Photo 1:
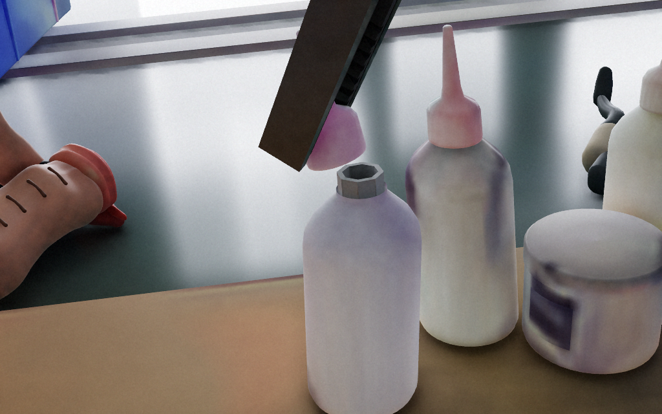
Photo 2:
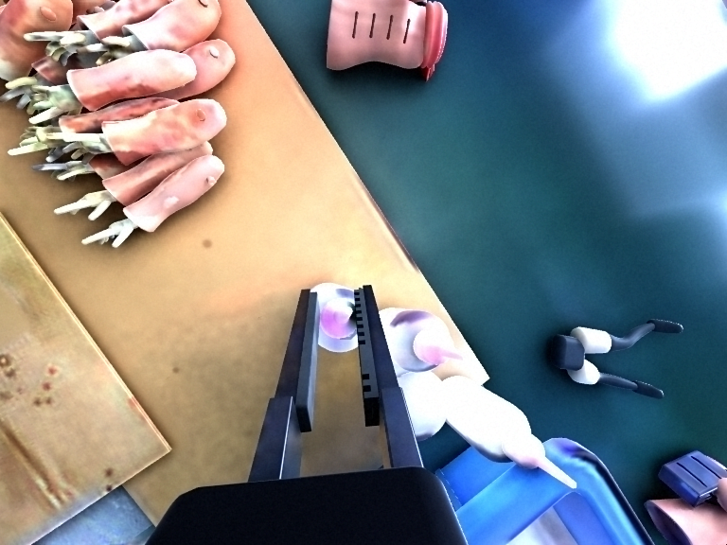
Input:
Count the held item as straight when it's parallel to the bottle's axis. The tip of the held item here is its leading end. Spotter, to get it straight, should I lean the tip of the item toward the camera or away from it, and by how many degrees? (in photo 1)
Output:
Away from the camera, 8°
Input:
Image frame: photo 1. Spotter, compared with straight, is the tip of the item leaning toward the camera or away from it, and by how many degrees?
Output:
Toward the camera, 8°
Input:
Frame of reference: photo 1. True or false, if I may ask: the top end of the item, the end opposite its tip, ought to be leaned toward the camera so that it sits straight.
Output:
True
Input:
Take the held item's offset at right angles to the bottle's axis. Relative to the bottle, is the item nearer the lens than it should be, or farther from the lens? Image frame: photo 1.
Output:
Nearer
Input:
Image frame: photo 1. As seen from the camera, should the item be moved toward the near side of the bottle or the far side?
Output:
far
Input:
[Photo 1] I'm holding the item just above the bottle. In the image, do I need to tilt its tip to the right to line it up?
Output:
No
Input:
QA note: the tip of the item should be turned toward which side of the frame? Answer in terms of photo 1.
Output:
Left
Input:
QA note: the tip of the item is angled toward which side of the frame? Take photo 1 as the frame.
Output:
Right
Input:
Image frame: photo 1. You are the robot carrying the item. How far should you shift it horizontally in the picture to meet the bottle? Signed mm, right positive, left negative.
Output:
+5.8 mm
